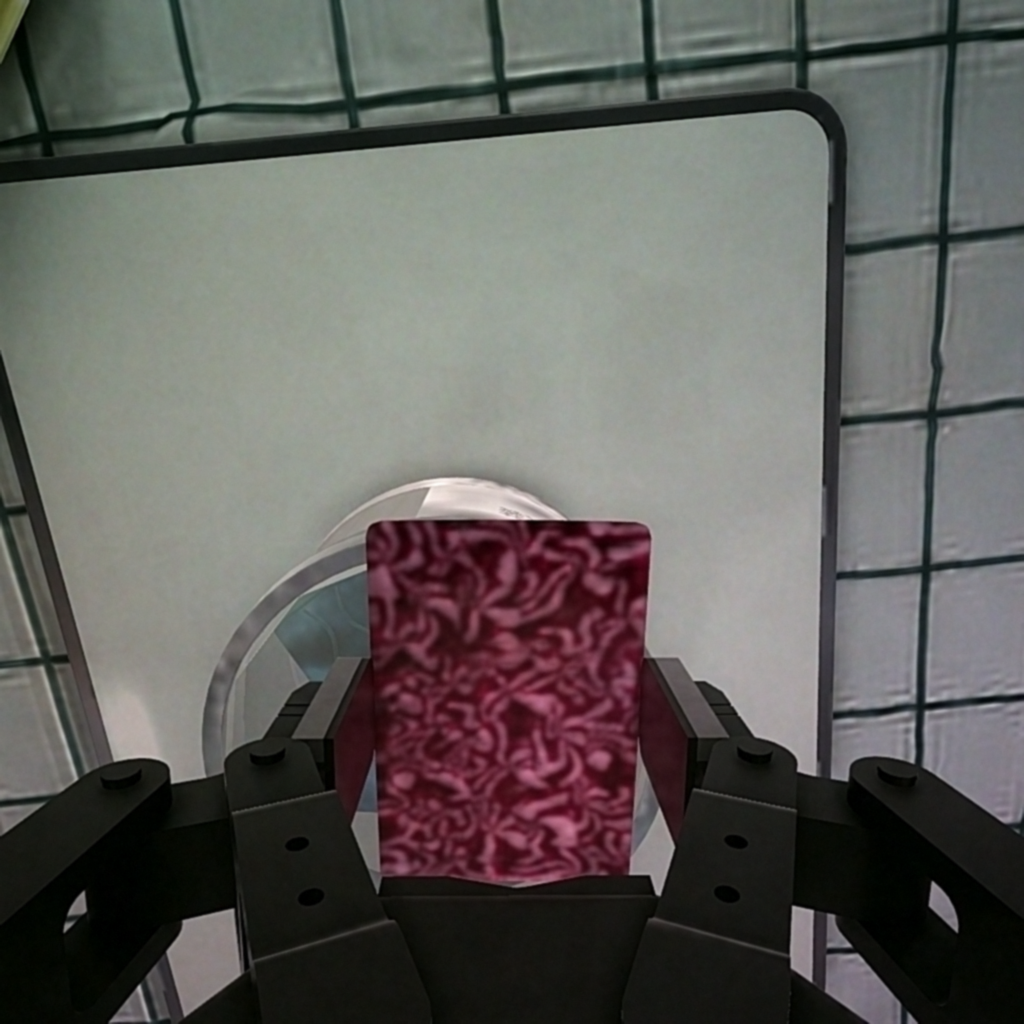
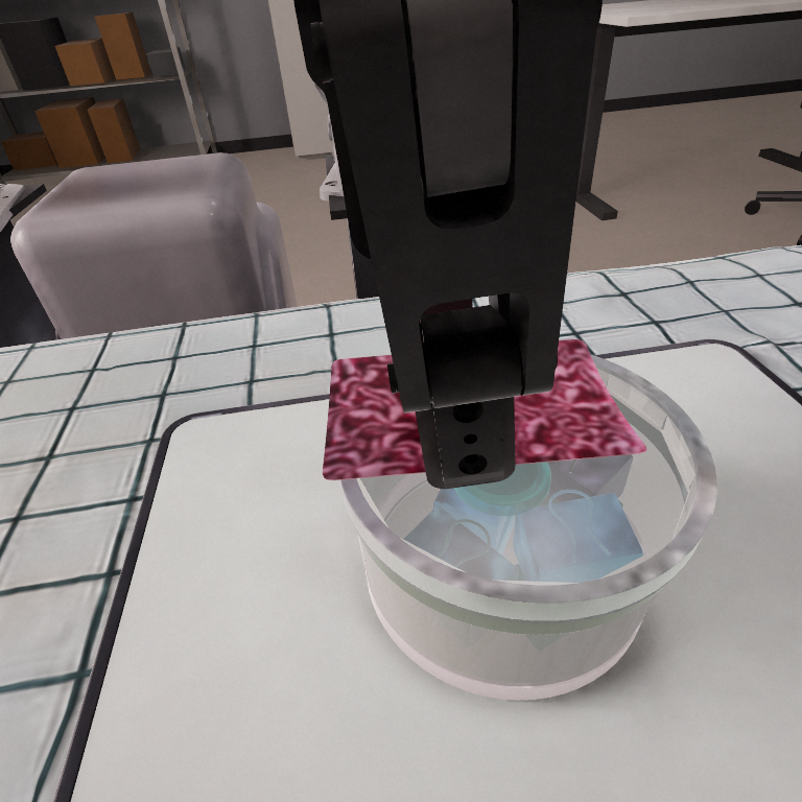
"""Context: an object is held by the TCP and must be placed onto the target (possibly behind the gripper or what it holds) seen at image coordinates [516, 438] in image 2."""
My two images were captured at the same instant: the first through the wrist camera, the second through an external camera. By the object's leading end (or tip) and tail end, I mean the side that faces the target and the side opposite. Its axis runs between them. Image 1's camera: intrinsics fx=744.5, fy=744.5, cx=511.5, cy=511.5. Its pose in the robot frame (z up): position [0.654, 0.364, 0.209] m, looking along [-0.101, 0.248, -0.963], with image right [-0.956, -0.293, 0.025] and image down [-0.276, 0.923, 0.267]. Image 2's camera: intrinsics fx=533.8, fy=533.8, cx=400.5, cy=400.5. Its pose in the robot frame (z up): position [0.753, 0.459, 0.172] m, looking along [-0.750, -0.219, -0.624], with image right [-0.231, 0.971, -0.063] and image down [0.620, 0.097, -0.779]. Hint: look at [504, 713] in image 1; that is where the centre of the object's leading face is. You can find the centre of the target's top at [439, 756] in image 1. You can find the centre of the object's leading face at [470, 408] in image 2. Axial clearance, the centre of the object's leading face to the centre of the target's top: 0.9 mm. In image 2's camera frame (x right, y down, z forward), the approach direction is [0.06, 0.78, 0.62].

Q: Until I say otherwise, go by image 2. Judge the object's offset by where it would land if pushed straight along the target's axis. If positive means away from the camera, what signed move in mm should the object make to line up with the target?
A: -11.3 mm
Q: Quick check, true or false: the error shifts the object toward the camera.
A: False
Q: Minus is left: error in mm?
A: -13.9 mm
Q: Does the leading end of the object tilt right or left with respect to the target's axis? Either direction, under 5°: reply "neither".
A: neither
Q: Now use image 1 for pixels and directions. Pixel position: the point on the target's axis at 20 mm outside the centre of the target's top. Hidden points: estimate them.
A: [432, 816]
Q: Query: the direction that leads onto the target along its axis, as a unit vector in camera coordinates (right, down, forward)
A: [-0.02, -0.27, 0.96]
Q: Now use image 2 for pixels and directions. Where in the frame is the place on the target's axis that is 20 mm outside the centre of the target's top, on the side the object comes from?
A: [521, 382]
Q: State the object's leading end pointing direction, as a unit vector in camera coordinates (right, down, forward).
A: [0.05, 0.78, 0.63]
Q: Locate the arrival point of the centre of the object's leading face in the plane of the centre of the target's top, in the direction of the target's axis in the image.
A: [470, 410]
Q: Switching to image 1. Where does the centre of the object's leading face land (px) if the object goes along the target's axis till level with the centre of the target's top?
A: [504, 710]
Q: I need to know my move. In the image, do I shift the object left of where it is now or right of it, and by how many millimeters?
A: Left of it, 13.6 mm
